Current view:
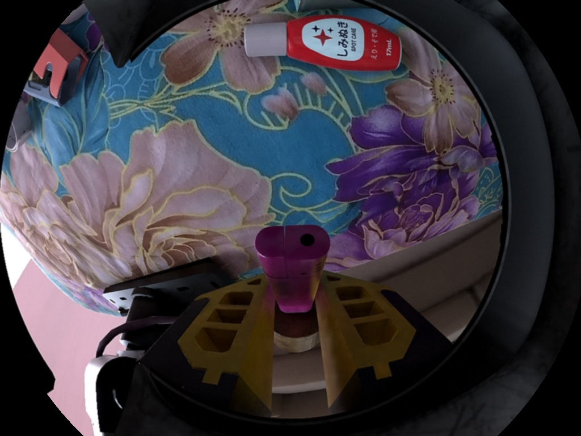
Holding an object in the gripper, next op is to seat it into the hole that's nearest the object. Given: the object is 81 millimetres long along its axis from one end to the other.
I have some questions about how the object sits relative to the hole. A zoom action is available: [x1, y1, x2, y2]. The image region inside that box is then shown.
[210, 190, 370, 350]
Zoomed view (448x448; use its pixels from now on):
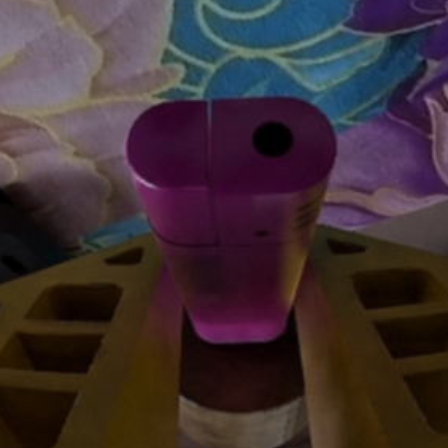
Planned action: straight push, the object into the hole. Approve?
Not yet. Swing the object's back end 15.9 deg away from the viewer, pivoting on its leading end. Then slide it straight in.
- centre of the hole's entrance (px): [240, 324]
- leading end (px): [239, 320]
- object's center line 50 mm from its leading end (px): [235, 247]
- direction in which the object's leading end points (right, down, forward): [0.03, 0.58, 0.81]
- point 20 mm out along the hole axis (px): [238, 278]
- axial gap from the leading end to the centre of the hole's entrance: 3.0 mm
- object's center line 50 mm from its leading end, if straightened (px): [234, 166]
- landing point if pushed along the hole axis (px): [239, 326]
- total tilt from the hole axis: 15.9 deg
